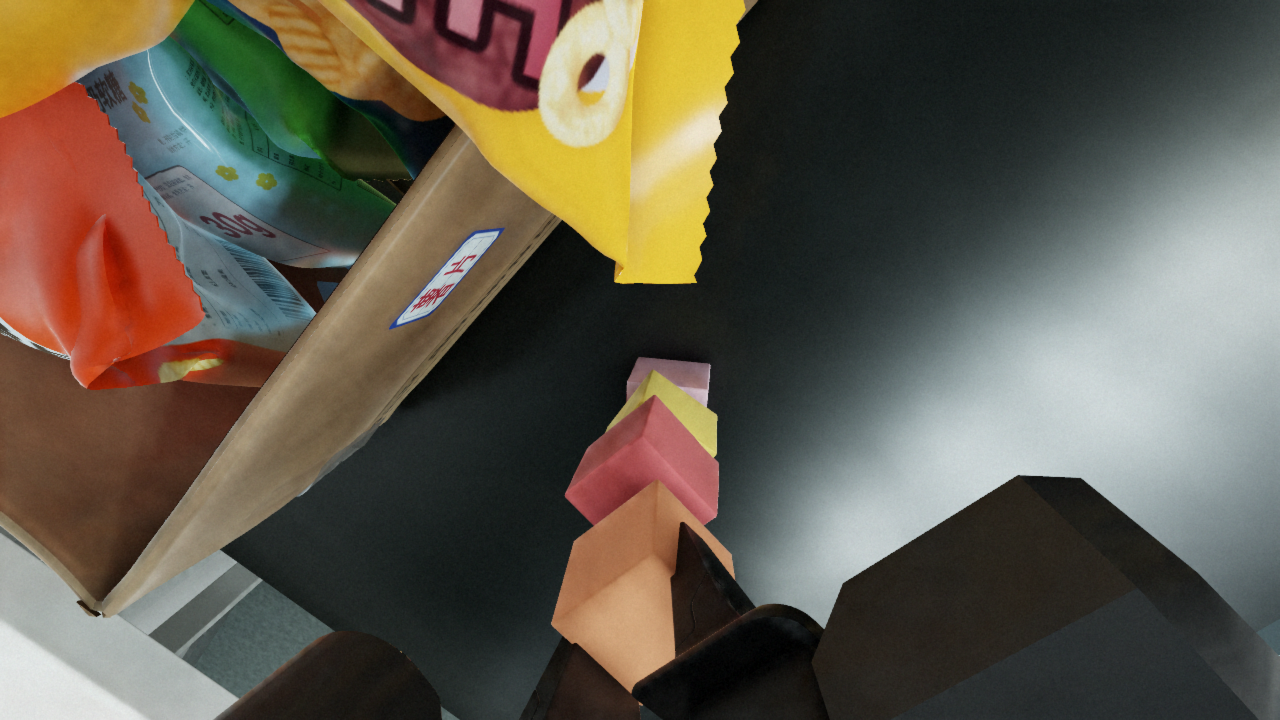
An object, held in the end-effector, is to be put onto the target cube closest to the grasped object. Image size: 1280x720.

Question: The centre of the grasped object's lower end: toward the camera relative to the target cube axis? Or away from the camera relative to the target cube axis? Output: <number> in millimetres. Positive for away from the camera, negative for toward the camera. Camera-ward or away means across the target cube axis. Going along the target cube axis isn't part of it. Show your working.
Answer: Leading end at (652, 547), target cube at (639, 506)
Gap along the axis ≈ 9.0 mm
Pushed straight on, it lands at (655, 530)
Its miss has a component of 19.1 px away from the camera
Scale that way ≈ 2.64 px/mm
Offset = 19.1 / 2.64 = 7.2 mm
So: 7.2
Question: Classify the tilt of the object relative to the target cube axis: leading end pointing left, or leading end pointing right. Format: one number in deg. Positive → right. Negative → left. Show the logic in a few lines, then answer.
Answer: Leading end at (652, 547)
30 mm back along its center line: (647, 619)
If it were straight, that would be at (638, 619)
The difference has a component of 8.8 px right
At about 3.86 px/mm, that's 8.8 / 3.86 = 2.3 mm
Its back end leans asin(2.3 / 30) = 4° that way, so its leading end points left
So: -4
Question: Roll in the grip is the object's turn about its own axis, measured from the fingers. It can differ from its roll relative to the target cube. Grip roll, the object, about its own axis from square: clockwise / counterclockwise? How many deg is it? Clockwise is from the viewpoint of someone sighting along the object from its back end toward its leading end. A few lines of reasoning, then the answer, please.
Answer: Across its leading end, its midline runs from (610, 576) to (695, 516)
Square in the fingers, that would run from (610, 576) to (696, 516)
So it's rolled about 0°
So: 0°
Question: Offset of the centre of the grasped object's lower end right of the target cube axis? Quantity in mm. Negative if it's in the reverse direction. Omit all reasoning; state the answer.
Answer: 6.7
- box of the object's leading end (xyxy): [572, 476, 732, 611]
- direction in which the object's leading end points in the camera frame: [0.06, -0.32, 0.95]
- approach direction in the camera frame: [0.14, -0.32, 0.94]
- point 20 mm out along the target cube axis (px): (629, 545)
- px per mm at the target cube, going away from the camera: 2.7
